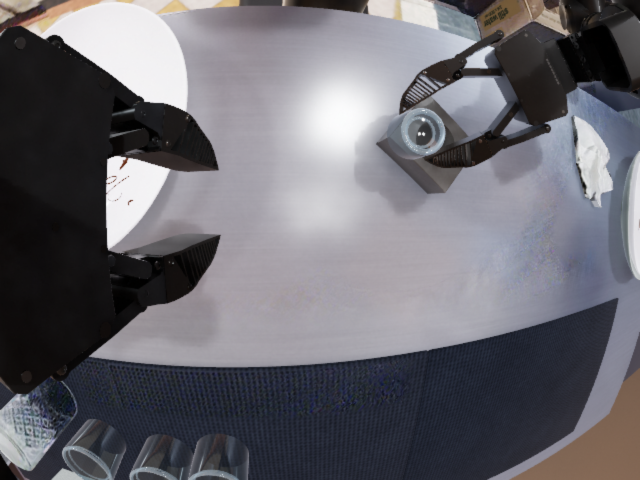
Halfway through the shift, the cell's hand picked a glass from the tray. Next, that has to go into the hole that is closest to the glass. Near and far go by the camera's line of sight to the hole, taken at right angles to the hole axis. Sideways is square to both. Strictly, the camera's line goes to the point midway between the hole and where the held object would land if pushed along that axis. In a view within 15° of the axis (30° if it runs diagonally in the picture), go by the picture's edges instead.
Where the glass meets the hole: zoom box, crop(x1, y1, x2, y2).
crop(270, 50, 470, 250)
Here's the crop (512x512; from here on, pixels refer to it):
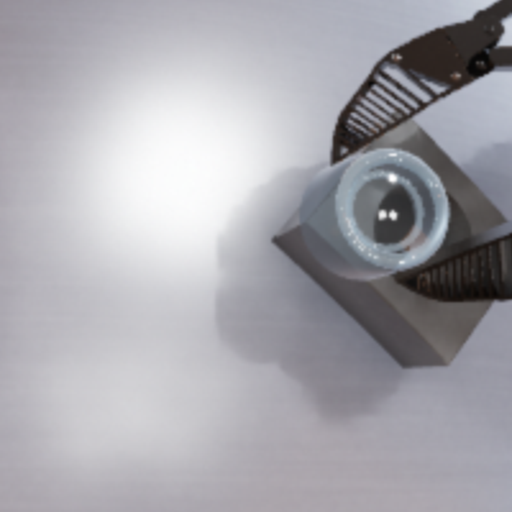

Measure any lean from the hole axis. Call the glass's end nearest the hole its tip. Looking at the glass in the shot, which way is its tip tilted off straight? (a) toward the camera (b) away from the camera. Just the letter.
b

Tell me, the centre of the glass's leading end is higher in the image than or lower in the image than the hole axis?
higher

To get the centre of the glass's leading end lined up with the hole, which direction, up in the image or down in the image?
down

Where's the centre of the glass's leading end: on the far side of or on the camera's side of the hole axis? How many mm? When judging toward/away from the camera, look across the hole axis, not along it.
camera's side, 34.6 mm

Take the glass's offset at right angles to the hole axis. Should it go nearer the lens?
No
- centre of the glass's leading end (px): [358, 219]
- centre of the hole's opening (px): [425, 237]
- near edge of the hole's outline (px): [379, 255]
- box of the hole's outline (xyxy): [374, 180, 473, 294]
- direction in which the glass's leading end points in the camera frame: [-0.02, -0.23, 0.97]
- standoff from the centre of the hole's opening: 11.7 mm
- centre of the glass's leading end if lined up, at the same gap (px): [439, 232]
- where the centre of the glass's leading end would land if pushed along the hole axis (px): [346, 225]
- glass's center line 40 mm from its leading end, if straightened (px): [406, 198]
